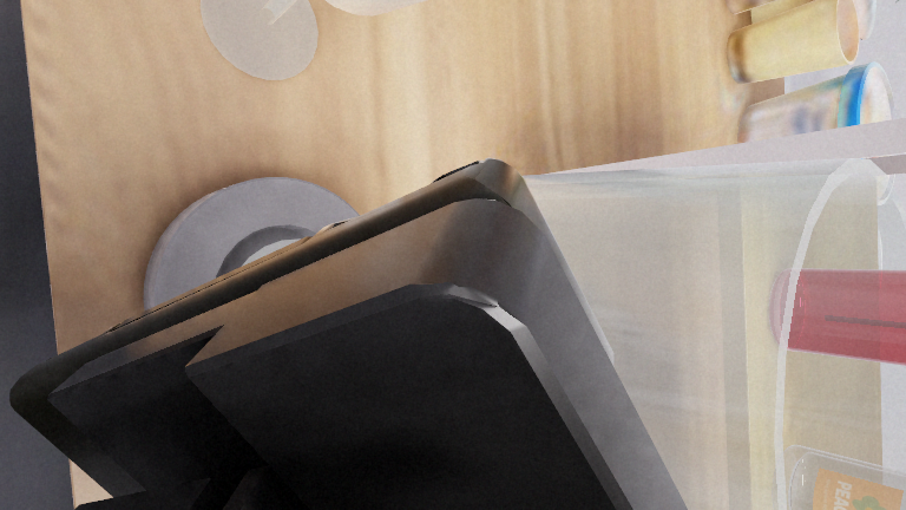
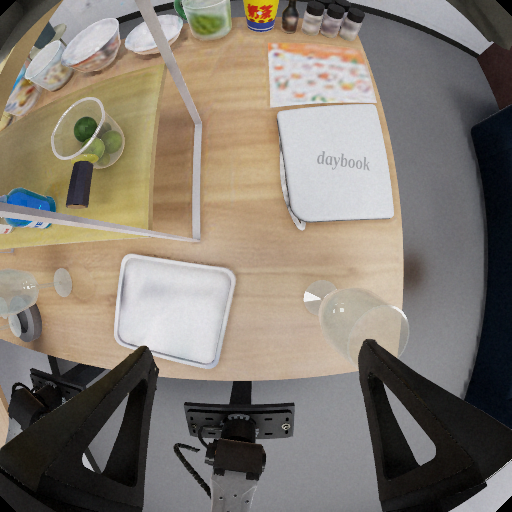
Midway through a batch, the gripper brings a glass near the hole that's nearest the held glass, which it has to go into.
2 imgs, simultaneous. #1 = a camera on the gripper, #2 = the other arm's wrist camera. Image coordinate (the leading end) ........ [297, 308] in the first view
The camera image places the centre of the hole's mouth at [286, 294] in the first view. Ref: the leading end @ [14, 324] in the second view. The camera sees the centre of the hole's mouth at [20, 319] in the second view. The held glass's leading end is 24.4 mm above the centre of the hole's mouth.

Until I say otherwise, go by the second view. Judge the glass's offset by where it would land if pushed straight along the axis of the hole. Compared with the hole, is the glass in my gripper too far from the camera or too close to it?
It's too close to the camera.
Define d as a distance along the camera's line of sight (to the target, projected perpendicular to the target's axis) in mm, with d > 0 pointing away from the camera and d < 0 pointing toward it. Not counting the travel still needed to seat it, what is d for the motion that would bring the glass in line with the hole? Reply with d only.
3
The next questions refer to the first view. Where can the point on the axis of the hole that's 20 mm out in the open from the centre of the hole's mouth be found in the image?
[303, 296]
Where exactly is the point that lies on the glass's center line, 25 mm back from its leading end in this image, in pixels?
[322, 312]
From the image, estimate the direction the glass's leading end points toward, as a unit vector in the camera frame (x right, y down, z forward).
[-0.62, 0.02, 0.79]
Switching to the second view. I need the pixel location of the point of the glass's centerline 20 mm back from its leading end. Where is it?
[8, 326]
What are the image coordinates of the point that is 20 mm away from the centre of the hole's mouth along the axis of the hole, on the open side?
[14, 321]
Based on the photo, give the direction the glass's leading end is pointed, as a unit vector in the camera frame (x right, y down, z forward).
[0.02, -0.02, 1.00]
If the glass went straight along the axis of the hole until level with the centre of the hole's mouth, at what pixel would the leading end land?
[21, 321]
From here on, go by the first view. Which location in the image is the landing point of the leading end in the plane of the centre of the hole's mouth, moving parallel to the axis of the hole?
[277, 303]
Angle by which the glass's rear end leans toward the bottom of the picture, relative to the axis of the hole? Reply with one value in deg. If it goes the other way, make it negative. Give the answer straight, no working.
-1.2
